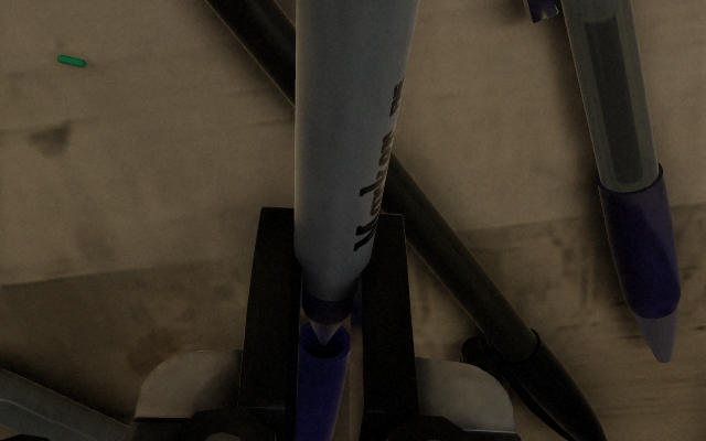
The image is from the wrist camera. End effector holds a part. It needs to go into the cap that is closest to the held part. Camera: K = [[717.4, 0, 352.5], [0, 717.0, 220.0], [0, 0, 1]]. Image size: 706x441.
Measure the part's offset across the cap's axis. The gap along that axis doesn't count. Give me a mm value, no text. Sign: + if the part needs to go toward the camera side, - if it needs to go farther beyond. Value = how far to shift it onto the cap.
-10
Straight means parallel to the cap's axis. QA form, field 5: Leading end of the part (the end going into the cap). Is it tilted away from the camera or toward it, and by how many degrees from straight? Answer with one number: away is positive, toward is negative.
17°
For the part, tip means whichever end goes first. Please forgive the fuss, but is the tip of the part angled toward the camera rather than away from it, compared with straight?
No
